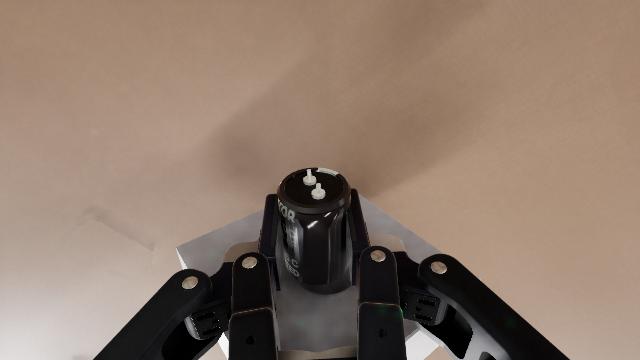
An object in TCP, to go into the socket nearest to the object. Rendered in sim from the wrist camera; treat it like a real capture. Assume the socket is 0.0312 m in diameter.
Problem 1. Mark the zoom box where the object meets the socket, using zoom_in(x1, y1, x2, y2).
zoom_in(180, 140, 390, 350)
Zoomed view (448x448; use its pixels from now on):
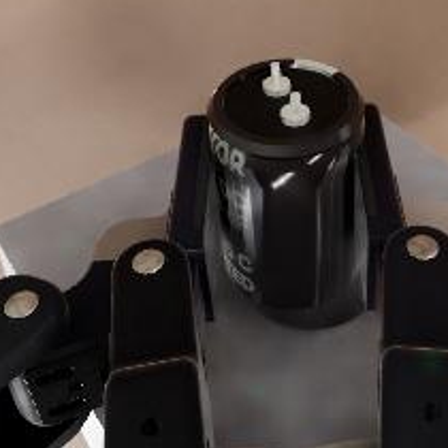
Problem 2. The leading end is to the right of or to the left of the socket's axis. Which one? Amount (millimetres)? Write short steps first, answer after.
Leading end at [293, 257], socket at [311, 272]
Gap along the axis ≈ 2.6 mm
Pushed straight in, it lands at [293, 265]
Its miss has a component of 17.7 px to the left
Scale that way ≈ 4.45 px/mm
Offset = 17.7 / 4.45 = 4.0 mm
So: 4.0 mm left
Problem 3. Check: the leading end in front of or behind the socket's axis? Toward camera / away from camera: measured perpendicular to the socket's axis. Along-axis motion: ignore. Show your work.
Leading end at [293, 257], socket at [311, 272]
Gap along the axis ≈ 2.6 mm
Pushed straight in, it lands at [293, 265]
Its miss has a component of 7.2 px away from the viewer
Scale that way ≈ 3.39 px/mm
Offset = 7.2 / 3.39 = 2.1 mm
So: behind
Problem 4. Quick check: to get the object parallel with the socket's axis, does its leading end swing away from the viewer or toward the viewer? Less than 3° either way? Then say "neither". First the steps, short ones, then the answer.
Leading end at [293, 257]
30 mm back along its center line: [288, 154]
If it were straight, that would be at [290, 152]
The difference has a component of 2.0 px toward the viewer
At about 3.16 px/mm, that's 2.0 / 3.16 = 0.6 mm
Its back end leans asin(0.6 / 30) = 1° that way, so its leading end points away from the viewer
So: neither
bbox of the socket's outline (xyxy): [241, 222, 380, 329]
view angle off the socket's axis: 42°
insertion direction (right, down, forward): [0.02, 0.83, 0.56]
